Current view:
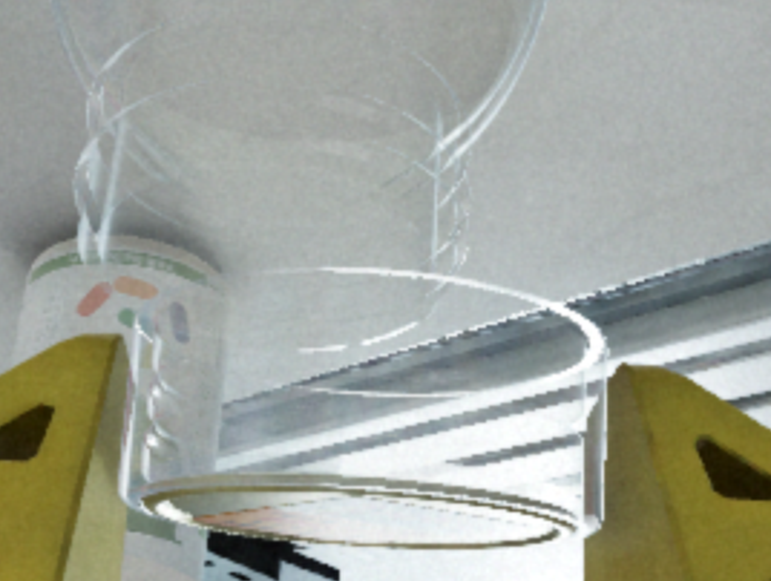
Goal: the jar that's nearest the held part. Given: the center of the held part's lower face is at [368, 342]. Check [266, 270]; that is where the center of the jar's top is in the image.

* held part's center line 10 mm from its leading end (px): [361, 460]
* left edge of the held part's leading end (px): [135, 325]
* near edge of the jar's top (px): [266, 160]
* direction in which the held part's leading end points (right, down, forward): [0.07, -0.97, 0.22]
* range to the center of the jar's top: 11.1 cm
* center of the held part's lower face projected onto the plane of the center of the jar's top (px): [373, 260]
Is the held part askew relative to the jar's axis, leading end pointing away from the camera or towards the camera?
towards
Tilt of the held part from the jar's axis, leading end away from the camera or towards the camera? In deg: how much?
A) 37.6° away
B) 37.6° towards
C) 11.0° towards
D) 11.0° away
C
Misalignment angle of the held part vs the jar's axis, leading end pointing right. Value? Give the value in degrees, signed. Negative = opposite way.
-0.5
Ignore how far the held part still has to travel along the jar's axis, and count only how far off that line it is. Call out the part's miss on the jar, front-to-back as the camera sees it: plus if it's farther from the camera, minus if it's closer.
-3 mm
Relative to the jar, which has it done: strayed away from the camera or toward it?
toward
